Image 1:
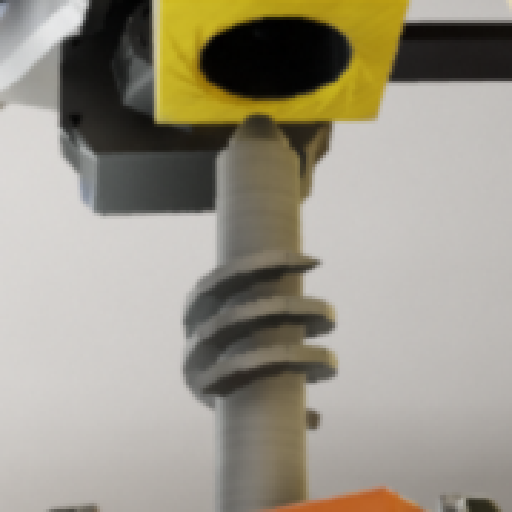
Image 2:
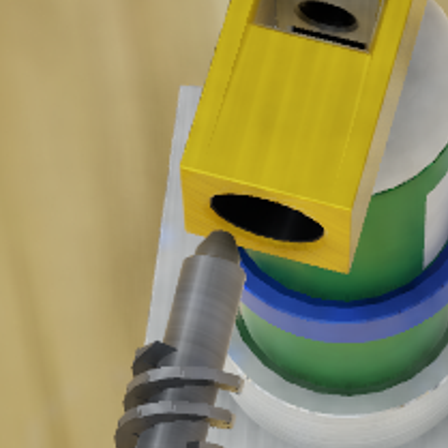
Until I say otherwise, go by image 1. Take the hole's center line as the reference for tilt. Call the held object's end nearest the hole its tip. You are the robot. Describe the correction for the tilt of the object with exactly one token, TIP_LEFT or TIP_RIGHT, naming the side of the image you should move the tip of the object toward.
TIP_LEFT
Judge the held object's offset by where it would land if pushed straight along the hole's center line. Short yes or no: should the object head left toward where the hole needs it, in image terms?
No
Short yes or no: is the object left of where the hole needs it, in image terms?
Yes
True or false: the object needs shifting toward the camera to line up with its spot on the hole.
True
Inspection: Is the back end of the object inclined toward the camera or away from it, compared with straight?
The back end is inclined 4° toward the camera.
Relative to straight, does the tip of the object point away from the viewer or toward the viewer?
away
